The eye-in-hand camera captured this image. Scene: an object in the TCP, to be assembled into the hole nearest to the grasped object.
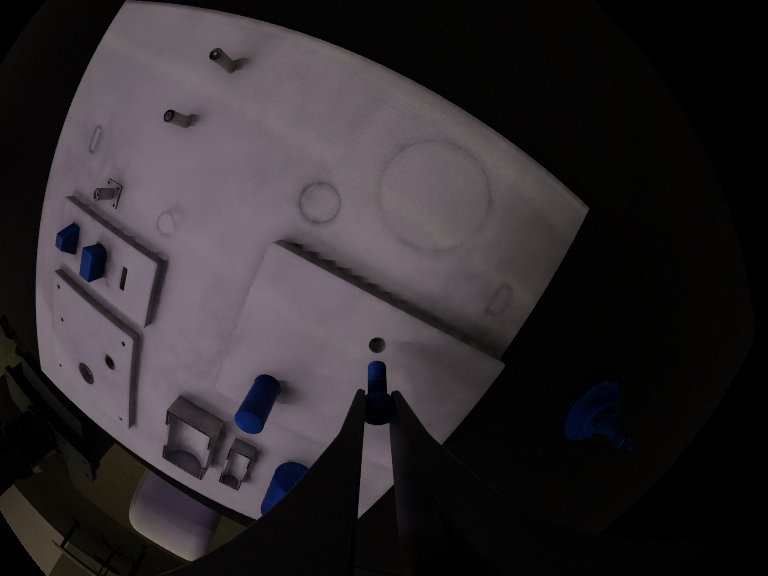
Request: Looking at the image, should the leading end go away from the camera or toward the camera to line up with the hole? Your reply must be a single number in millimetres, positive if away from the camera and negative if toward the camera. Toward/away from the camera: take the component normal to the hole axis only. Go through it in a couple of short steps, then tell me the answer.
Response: Leading end at [376, 366], hole at [377, 345]
Gap along the axis ≈ 28.2 mm
Pushed straight in, it lands at [376, 339]
Its miss has a component of 5.6 px toward the camera
Scale that way ≈ 1.67 px/mm
Offset = 5.6 / 1.67 = 3.4 mm
Answer: 3.4

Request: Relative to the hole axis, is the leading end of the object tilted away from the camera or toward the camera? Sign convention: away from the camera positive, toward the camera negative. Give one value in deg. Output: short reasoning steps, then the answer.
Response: Leading end at [376, 366]
20 mm back along its center line: [377, 400]
If it were straight, that would be at [377, 391]
The difference has a component of 10.3 px away from the camera
At about 2.0 px/mm, that's 10.3 / 2.0 = 5.2 mm
Its rear end leans asin(5.2 / 20) = 15° that way, so its leading end points toward the camera
Answer: -15

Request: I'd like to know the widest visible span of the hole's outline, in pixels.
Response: 17

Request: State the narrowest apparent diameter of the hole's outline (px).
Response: 15

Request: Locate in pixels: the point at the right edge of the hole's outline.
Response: [386, 345]

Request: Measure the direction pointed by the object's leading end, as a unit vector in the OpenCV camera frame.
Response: [-0.02, -0.50, 0.86]

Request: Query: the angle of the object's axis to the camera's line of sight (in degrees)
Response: 45

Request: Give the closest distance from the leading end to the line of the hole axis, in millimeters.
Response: 3.4
